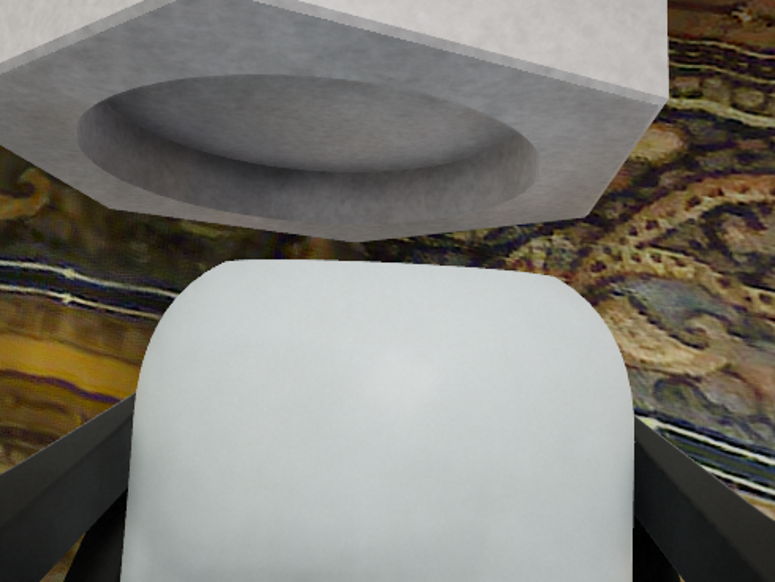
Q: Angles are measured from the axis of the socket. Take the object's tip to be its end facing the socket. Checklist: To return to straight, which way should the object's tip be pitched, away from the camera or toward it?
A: The tip should be pitched 7° away from the camera.
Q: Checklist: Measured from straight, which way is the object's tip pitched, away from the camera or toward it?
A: The tip is pitched 7° toward the camera.
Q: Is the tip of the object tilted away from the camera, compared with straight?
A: No
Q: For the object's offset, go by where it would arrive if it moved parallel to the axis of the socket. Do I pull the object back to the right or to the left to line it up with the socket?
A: left
